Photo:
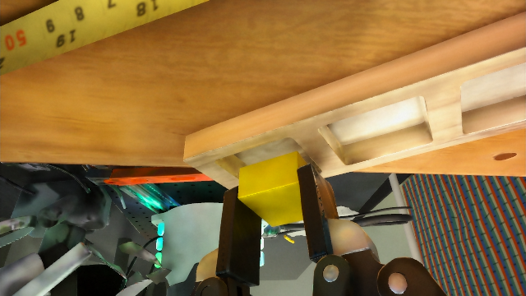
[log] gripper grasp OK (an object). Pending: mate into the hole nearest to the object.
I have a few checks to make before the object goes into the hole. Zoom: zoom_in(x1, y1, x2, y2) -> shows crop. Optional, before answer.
zoom_in(160, 46, 410, 296)
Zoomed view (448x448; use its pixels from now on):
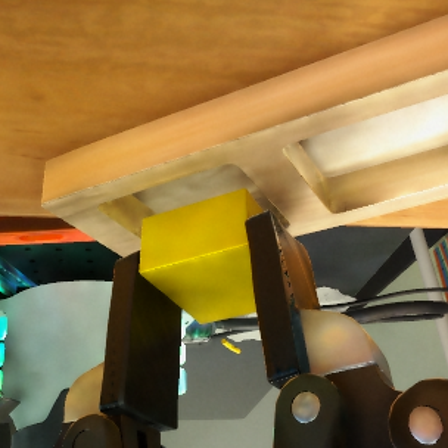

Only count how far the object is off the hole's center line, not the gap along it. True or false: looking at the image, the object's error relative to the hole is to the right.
True

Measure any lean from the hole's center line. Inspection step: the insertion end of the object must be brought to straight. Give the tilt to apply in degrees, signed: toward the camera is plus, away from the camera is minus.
8°

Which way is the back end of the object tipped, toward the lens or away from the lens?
Toward the lens

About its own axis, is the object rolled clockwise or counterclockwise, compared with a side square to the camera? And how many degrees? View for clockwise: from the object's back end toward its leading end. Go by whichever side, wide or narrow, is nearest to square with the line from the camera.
Counterclockwise, 24°

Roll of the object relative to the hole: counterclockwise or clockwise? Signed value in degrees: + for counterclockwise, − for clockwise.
-1

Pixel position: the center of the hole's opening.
(197, 215)

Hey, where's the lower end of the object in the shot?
(220, 234)

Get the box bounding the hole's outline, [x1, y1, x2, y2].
[92, 161, 292, 256]

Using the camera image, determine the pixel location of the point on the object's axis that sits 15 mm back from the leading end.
(222, 287)

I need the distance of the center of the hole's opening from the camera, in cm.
15.7 cm

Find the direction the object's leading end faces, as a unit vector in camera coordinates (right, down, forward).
[0.00, -0.79, 0.61]

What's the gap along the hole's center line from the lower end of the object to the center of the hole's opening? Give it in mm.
6 mm

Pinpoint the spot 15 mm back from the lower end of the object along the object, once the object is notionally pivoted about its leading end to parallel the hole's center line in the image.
(224, 290)

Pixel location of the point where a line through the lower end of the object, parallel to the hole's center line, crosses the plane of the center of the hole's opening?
(219, 213)
